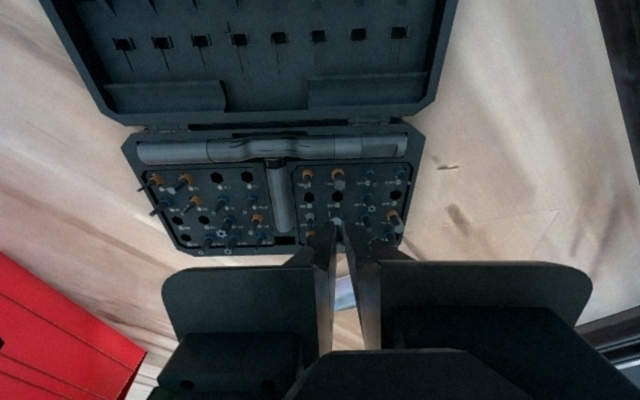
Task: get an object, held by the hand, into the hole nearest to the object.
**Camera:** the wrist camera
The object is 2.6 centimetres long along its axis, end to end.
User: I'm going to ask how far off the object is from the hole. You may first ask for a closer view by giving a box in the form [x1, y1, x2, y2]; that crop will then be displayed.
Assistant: [280, 160, 380, 260]
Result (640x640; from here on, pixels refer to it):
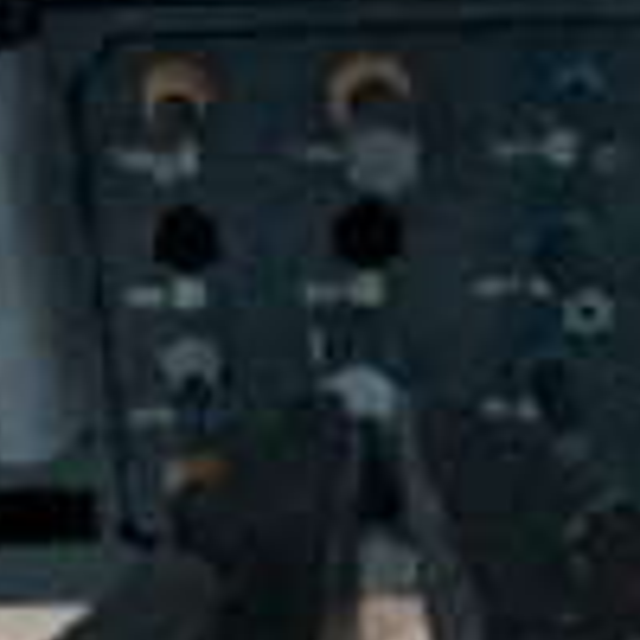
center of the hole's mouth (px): [369, 235]
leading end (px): [349, 327]
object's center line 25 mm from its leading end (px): [374, 527]
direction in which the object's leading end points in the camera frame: [-0.02, -0.57, 0.82]
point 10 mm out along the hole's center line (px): [377, 289]
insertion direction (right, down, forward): [0.00, -0.51, 0.86]
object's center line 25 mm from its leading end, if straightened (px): [370, 511]
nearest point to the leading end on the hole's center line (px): [376, 281]
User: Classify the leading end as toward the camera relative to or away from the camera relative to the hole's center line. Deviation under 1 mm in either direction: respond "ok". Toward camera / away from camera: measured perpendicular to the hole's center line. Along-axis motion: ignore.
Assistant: away
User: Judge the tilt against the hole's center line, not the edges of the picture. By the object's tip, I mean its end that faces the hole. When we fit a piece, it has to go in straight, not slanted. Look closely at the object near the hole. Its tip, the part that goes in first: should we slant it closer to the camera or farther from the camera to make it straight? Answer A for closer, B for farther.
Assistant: B
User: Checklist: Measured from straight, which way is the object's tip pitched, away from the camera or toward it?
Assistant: The tip is pitched 4° toward the camera.
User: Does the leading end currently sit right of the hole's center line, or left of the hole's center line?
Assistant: left
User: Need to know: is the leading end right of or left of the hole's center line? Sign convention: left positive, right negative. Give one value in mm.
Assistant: 3.0
